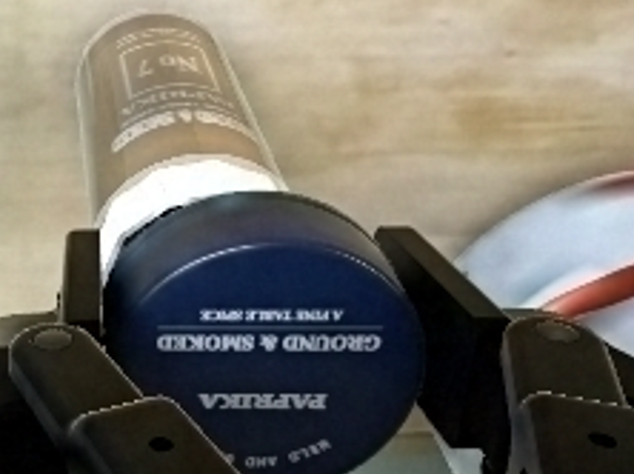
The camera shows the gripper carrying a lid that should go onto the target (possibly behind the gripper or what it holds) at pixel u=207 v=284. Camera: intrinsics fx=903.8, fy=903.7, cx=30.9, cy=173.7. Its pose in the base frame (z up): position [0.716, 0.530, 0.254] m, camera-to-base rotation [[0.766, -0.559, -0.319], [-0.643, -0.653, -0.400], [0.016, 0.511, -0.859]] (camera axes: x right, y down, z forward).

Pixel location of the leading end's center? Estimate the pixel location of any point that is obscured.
(245, 322)
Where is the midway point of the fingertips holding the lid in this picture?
(233, 268)
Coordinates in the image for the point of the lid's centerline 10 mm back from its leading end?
(256, 357)
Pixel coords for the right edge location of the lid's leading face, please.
(395, 282)
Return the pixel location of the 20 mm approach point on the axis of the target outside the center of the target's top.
(227, 348)
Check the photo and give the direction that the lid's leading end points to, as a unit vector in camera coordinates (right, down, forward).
[0.03, -0.42, 0.91]
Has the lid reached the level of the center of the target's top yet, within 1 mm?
no
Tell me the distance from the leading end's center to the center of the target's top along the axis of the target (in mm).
29.0
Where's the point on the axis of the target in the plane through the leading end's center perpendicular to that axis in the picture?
(237, 382)
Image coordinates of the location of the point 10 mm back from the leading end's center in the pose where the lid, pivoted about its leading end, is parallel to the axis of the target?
(258, 362)
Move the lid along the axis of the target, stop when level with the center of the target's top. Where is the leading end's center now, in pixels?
(214, 229)
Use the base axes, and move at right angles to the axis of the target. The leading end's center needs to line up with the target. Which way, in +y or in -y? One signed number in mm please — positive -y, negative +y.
+10.8
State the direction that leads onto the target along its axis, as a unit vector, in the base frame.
[0.00, 0.00, -1.00]
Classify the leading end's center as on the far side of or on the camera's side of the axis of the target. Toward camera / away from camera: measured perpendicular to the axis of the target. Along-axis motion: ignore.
camera's side
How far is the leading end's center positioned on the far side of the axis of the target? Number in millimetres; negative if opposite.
-13.2
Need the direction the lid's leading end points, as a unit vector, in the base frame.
[-0.03, -0.11, -0.99]
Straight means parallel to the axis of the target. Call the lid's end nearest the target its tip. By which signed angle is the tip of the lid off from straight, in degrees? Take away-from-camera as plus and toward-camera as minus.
+7°
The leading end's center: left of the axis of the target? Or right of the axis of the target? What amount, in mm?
4.6 mm right
